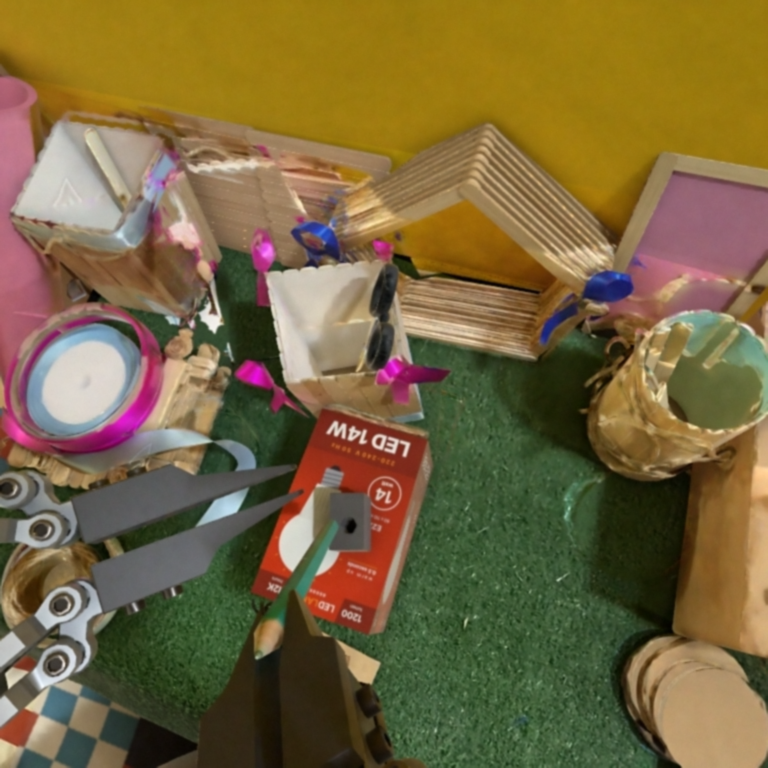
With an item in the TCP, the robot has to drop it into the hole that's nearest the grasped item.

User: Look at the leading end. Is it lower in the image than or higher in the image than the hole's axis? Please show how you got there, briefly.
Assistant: Leading end at (331, 526), hole at (348, 525)
Gap along the axis ≈ 31.8 mm
Pushed straight in, it lands at (343, 530)
Its miss has a component of 5.5 px toward the bottom of the picture
Scale that way ≈ 1.87 px/mm
Offset = 5.5 / 1.87 = 2.9 mm
Answer: lower
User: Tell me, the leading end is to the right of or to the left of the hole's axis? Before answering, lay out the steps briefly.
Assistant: Leading end at (331, 526), hole at (348, 525)
Gap along the axis ≈ 31.8 mm
Pushed straight in, it lands at (343, 530)
Its miss has a component of 5.0 px to the left
Scale that way ≈ 1.79 px/mm
Offset = 5.0 / 1.79 = 2.8 mm
Answer: left
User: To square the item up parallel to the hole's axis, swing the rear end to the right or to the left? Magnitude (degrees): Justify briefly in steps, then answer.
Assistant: Leading end at (331, 526)
50 mm back along its center line: (320, 545)
If it were straight, that would be at (306, 517)
The difference has a component of 14.5 px to the right
At about 2.35 px/mm, that's 14.5 / 2.35 = 6.2 mm
Its rear end leans asin(6.2 / 50) = 7° that way, so its leading end points to the left
Answer: 7° left
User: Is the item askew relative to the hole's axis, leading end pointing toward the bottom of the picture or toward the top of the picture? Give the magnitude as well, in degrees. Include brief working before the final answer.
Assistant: Leading end at (331, 526)
50 mm back along its center line: (320, 545)
If it were straight, that would be at (306, 517)
The difference has a component of 27.2 px toward the bottom of the picture
At about 2.47 px/mm, that's 27.2 / 2.47 = 11.0 mm
Its rear end leans asin(11.0 / 50) = 13° that way, so its leading end points toward the top of the picture
Answer: 13° up
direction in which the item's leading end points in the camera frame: [0.00, 0.09, 1.00]
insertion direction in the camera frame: [0.12, 0.30, 0.95]
